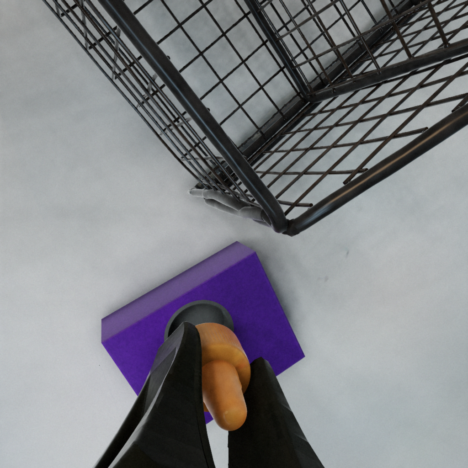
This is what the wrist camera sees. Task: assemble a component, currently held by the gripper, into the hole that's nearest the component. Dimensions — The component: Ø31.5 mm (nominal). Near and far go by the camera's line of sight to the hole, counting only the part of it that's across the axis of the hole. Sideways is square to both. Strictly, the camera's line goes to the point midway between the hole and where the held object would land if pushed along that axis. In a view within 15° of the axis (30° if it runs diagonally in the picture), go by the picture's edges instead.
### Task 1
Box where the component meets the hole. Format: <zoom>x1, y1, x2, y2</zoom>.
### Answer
<zoom>110, 278, 300, 468</zoom>
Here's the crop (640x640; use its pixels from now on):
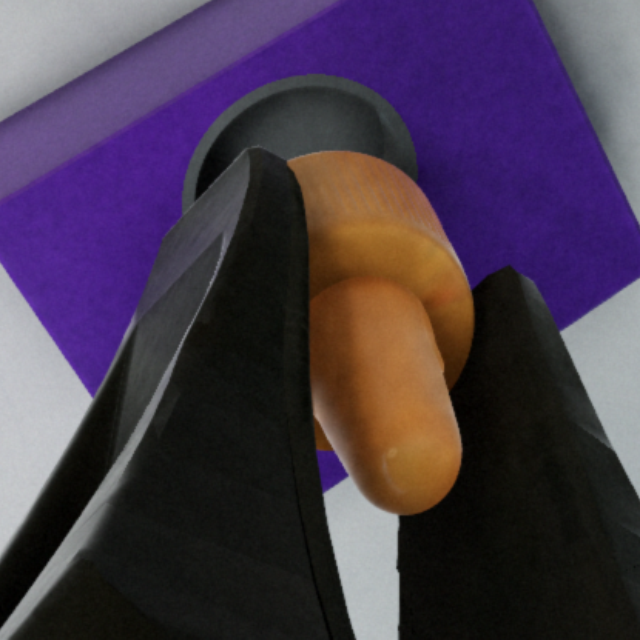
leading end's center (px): (324, 260)
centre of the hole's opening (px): (303, 189)
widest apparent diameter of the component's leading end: 243 px
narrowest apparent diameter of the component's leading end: 210 px
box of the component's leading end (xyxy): [205, 148, 437, 370]
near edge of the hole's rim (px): (254, 102)
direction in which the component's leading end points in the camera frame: [-0.27, -0.17, 0.95]
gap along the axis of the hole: 20.9 mm
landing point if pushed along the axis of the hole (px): (287, 193)
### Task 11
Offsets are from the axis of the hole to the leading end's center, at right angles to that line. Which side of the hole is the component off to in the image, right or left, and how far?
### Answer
Left, 2.2 mm
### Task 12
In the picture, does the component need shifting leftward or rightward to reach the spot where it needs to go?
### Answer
It needs shifting rightward.
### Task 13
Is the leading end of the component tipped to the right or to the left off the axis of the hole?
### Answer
right
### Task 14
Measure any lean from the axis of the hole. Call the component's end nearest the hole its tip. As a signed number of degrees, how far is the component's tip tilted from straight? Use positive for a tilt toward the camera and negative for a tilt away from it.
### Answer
-1.5°
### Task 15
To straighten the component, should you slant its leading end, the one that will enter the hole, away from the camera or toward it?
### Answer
toward
